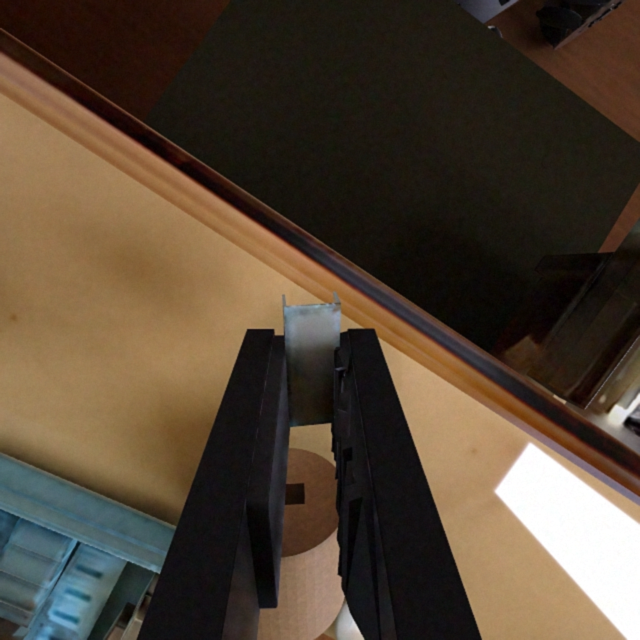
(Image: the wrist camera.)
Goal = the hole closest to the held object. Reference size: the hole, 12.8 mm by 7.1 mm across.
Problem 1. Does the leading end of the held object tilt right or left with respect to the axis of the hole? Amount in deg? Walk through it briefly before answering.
Leading end at (311, 416)
30 mm back along its center line: (310, 311)
If it were straight, that would be at (309, 307)
The difference has a component of 0.3 px right
At about 4.52 px/mm, that's 0.3 / 4.52 = 0.1 mm
Its back end leans asin(0.1 / 30) = 0° that way
=> 0°
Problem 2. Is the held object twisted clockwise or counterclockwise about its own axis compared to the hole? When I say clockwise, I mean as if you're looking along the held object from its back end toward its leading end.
counterclockwise
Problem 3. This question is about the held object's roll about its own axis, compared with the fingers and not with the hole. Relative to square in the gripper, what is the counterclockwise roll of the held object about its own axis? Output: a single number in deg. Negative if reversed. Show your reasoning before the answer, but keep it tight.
Across its leading end, its midline runs from (288, 418) to (335, 414)
Square in the fingers, that would run from (288, 416) to (335, 415)
So it's rolled about 7° counterclockwise
=> +7
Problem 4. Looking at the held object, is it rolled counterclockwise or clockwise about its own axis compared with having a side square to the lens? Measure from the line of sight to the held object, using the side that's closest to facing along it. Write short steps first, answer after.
Across its leading end, its midline runs from (288, 418) to (335, 414)
Square to the camera, that would run from (288, 416) to (335, 415)
So it's rolled about 7° counterclockwise
=> counterclockwise
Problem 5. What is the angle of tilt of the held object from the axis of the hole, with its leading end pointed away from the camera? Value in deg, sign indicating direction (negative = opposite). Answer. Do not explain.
+4
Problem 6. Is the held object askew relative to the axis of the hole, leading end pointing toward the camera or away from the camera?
away
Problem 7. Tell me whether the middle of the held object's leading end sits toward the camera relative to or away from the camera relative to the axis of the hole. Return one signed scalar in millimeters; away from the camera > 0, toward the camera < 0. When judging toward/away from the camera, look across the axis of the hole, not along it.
+1.6
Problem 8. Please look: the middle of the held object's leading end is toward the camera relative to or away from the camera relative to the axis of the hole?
away
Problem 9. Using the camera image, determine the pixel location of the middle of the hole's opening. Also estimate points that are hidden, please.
(281, 494)
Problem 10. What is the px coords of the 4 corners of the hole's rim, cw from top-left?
(259, 485), (304, 483), (305, 503), (257, 506)
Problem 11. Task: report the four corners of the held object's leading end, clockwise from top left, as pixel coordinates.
(287, 410), (333, 405), (337, 422), (289, 427)
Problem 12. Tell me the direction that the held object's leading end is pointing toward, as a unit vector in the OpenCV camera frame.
[0.00, 0.88, 0.48]
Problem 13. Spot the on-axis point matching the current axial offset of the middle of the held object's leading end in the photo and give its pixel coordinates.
(276, 422)
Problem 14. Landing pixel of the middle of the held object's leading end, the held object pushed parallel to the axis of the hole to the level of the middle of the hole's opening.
(313, 487)
